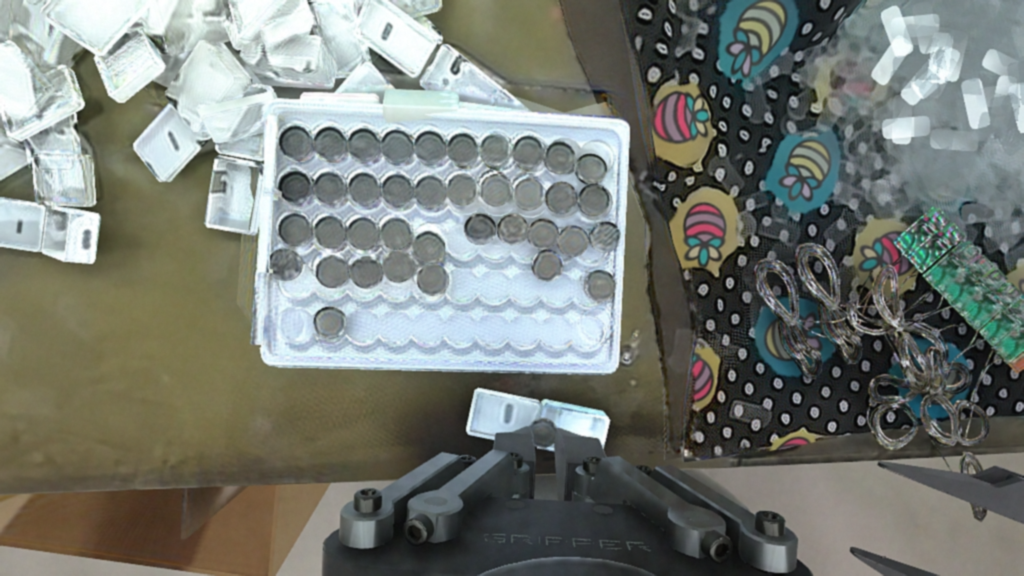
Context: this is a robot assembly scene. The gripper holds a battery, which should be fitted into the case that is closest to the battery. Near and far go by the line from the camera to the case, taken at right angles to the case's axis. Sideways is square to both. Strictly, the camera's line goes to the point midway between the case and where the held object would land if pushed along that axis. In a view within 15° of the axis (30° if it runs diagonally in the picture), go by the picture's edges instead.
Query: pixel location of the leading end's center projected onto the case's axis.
(574, 435)

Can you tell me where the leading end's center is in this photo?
(542, 431)

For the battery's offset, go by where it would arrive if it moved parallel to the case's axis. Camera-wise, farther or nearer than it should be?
Nearer

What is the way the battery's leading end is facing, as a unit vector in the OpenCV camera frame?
[0.02, -0.08, 1.00]

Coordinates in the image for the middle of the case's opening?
(572, 432)

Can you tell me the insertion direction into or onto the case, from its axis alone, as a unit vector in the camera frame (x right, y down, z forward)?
[-0.07, -0.05, 1.00]

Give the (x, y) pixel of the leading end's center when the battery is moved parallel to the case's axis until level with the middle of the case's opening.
(541, 428)

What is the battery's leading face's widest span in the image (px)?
30

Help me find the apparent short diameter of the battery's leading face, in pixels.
29

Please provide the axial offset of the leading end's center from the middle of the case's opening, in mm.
3.5
